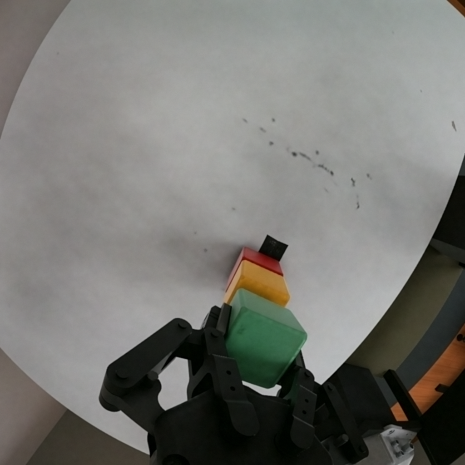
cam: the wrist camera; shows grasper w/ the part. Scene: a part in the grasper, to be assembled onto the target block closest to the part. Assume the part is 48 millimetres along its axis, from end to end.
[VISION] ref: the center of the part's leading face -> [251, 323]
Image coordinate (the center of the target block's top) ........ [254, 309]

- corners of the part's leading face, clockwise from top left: [239, 286], [291, 310], [262, 356], [212, 335]
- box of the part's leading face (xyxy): [212, 286, 291, 356]
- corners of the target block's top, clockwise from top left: [241, 276], [291, 297], [265, 338], [218, 319]
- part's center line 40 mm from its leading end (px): [257, 348]
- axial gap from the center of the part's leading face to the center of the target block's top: 18.3 mm
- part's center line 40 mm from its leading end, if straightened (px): [251, 356]
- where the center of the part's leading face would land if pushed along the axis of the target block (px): [251, 312]
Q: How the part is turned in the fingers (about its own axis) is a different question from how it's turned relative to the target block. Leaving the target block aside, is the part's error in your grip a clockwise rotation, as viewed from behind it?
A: No
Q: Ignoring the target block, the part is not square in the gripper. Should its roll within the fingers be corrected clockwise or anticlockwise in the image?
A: Clockwise
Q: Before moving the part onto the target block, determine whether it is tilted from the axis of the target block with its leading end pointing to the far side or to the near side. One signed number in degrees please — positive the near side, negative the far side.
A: -9
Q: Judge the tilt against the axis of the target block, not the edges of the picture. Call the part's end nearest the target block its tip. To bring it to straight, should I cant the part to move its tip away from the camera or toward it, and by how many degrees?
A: Tip toward the camera, 9°
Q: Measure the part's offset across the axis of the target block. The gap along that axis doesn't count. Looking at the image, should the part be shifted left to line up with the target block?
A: No
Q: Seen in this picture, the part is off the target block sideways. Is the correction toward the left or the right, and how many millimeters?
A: Toward the right, 2.0 mm
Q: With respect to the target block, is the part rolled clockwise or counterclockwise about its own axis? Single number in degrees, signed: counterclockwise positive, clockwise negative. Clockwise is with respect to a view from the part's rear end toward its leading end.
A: -2
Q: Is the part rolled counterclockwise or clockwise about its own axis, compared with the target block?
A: clockwise
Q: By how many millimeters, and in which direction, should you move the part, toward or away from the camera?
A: 3.0 mm toward the camera
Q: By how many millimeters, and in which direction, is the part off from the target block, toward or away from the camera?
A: 3.0 mm away from the camera
